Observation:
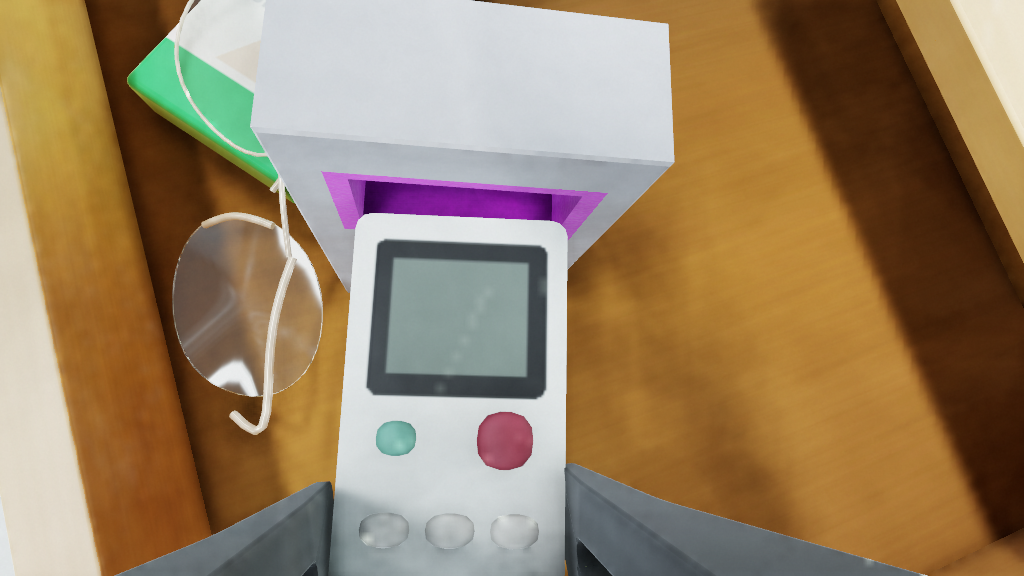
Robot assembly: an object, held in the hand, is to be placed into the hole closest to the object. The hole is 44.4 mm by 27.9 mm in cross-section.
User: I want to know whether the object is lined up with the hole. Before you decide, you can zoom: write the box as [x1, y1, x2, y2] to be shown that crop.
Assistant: [190, 6, 760, 576]
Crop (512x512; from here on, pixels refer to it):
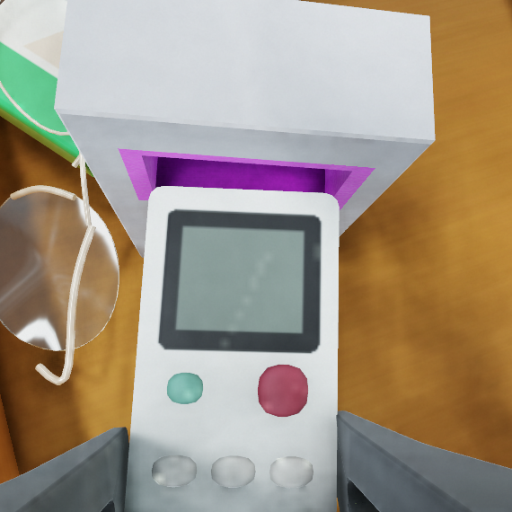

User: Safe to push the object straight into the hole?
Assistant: No. Twist the object 5° clockwise, as seen from its rear end. Then push it straight in.

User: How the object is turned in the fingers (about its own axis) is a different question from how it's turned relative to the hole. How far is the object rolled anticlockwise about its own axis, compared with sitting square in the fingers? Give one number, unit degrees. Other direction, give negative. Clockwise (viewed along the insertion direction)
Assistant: +1
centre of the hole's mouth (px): [245, 185]
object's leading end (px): [246, 206]
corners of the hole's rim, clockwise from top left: [141, 155], [352, 171], [324, 208], [154, 198]
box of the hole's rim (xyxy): [141, 155, 352, 208]
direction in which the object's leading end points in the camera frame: [0.02, -0.98, 0.22]
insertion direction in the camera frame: [0.02, -0.98, 0.22]
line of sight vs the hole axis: 70°
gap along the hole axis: 5.2 mm
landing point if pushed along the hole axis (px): [246, 185]
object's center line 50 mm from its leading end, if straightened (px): [237, 431]
